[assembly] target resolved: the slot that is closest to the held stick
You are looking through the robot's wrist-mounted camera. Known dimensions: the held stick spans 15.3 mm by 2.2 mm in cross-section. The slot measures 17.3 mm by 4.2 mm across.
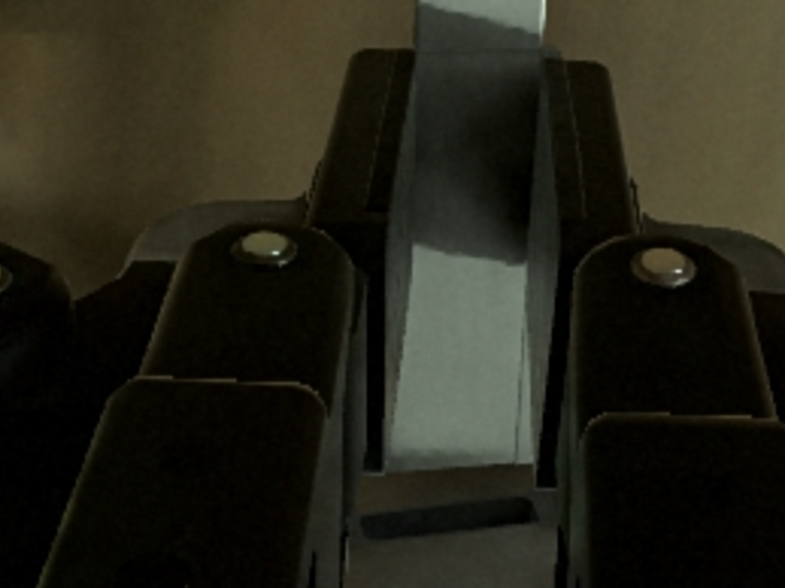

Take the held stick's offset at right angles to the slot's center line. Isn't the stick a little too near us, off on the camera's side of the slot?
No
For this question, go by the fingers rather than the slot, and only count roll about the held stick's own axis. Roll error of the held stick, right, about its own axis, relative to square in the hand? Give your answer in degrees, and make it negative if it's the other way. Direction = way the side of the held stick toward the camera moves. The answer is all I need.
13
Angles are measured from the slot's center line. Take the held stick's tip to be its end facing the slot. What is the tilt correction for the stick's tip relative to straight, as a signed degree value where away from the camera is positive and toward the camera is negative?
+3°
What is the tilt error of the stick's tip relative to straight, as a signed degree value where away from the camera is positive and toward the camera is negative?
-3°
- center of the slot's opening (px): (449, 518)
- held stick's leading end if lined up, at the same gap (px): (451, 491)
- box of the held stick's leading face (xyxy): [378, 451, 533, 475]
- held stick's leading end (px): (456, 463)
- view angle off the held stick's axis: 58°
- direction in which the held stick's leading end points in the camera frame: [-0.06, 0.96, 0.27]
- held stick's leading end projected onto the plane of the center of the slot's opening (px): (455, 490)
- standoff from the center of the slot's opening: 3 mm
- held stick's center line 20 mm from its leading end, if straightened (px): (464, 285)
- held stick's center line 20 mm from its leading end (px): (466, 279)
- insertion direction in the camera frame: [-0.05, 0.95, 0.32]
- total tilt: 3°
